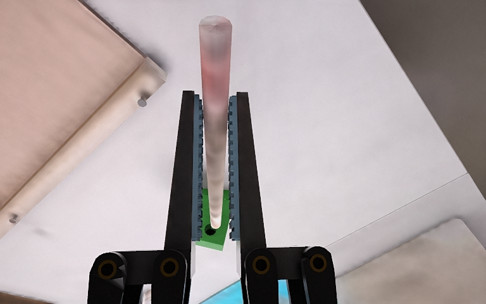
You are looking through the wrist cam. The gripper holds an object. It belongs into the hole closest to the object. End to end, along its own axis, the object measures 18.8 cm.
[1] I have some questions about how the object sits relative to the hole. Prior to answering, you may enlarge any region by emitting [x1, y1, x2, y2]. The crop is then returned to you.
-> [170, 180, 270, 280]
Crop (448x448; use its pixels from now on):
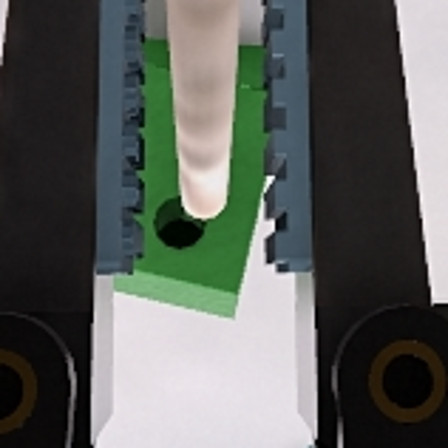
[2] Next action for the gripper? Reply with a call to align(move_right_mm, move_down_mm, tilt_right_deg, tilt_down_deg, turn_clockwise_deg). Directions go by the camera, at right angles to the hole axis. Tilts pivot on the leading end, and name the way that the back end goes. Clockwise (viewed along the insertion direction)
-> align(-4.8, -2.7, 1, 6, 0)
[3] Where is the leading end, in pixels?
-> (204, 197)
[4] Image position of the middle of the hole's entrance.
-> (179, 222)
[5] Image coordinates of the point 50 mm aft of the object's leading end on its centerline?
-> (204, 85)
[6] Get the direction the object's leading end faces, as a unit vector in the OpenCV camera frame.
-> [-0.07, 0.55, 0.83]
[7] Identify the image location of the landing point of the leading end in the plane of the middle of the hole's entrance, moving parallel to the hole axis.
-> (202, 235)
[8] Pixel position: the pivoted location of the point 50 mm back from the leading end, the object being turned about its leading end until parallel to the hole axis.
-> (207, 119)
